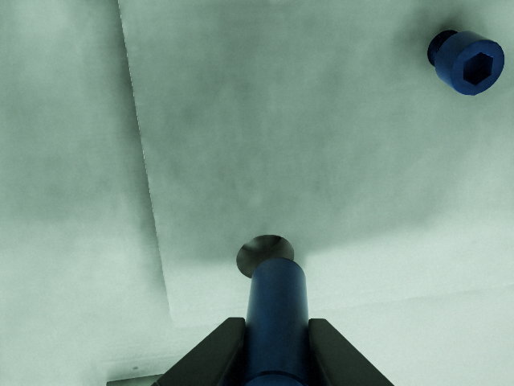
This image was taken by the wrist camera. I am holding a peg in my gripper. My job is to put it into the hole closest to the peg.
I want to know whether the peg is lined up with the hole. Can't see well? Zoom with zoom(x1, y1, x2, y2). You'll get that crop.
zoom(180, 166, 400, 386)
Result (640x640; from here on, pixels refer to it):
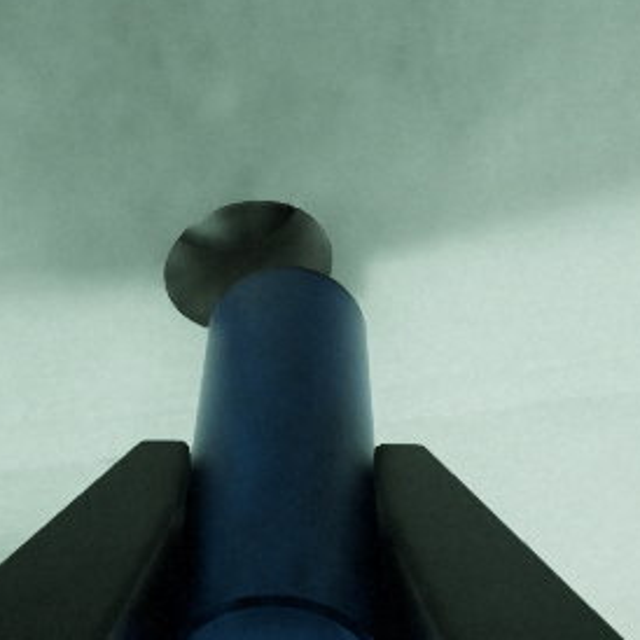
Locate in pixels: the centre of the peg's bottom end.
[287, 334]
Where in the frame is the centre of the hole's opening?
[249, 269]
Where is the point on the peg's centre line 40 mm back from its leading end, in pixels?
[278, 603]
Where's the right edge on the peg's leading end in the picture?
[365, 319]
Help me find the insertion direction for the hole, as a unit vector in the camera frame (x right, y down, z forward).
[-0.15, -0.53, 0.83]
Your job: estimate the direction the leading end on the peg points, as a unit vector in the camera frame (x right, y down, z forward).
[0.06, -0.33, 0.94]
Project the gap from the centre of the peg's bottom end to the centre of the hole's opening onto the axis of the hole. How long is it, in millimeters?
4.9 mm
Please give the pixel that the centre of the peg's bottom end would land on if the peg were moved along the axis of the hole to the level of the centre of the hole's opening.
[278, 301]
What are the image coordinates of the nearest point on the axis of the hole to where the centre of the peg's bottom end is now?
[257, 301]
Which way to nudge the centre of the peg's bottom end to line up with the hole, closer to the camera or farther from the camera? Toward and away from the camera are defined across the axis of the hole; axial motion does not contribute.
closer
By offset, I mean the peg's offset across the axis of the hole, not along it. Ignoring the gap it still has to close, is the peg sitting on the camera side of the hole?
No
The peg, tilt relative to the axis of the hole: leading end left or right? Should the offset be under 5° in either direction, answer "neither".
right
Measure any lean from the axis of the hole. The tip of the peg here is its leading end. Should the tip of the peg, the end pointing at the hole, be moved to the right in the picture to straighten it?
No
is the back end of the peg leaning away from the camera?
no
